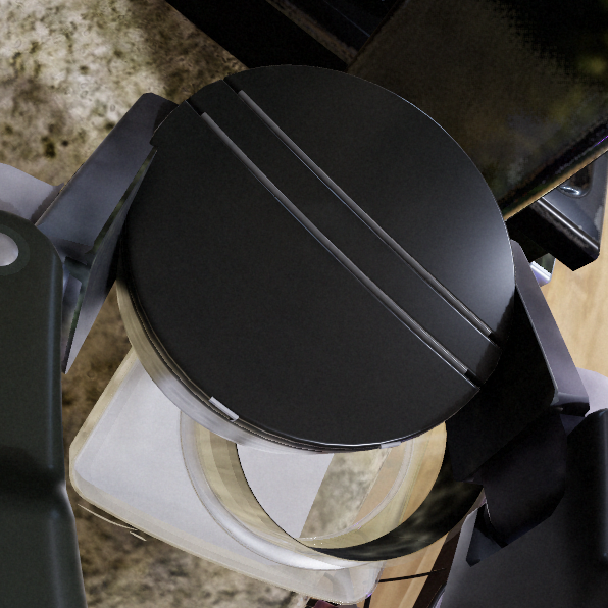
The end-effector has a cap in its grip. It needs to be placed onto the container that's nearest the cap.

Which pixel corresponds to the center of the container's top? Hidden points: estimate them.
(382, 420)
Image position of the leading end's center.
(296, 278)
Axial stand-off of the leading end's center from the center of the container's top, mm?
2.8 mm
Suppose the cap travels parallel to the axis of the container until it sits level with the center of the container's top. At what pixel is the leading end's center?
(289, 283)
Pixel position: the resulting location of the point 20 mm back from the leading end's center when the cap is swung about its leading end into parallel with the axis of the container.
(355, 234)
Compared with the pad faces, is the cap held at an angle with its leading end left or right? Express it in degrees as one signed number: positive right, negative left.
0
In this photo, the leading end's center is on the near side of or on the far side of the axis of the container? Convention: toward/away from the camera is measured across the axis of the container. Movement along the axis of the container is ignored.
Near side
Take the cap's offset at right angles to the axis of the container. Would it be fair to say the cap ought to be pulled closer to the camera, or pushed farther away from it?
pushed
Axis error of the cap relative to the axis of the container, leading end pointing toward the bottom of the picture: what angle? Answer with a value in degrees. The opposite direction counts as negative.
2
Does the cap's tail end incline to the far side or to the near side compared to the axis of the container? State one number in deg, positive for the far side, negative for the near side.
-2
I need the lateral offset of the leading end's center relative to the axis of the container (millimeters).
27.6 mm
